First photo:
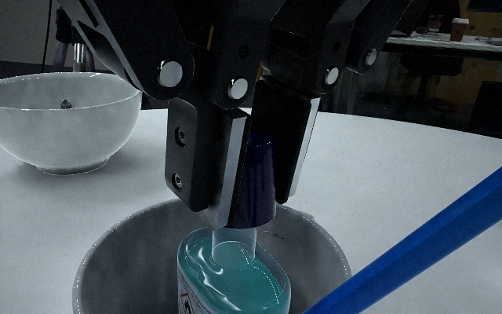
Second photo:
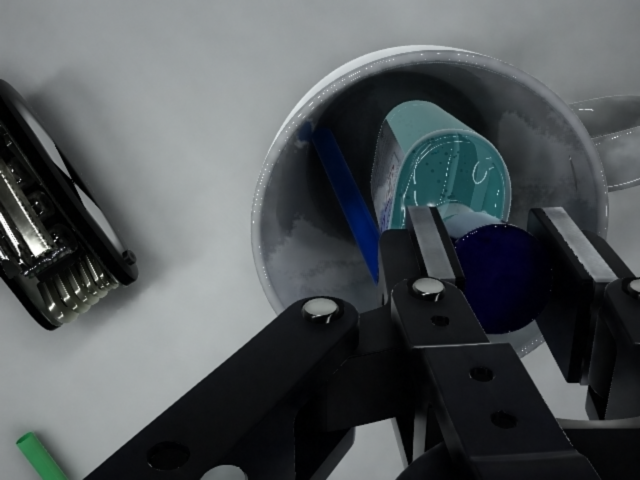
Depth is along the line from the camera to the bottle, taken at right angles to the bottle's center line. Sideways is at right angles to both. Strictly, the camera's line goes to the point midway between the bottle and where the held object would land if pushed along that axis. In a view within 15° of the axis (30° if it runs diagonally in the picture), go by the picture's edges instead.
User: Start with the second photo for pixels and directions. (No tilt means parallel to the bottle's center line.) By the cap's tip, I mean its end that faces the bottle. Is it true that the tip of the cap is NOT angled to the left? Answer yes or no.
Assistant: no

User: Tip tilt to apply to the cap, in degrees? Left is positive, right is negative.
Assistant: -5°

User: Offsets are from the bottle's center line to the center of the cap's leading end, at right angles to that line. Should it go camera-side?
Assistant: Yes.

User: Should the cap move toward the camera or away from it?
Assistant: toward

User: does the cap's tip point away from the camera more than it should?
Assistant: yes
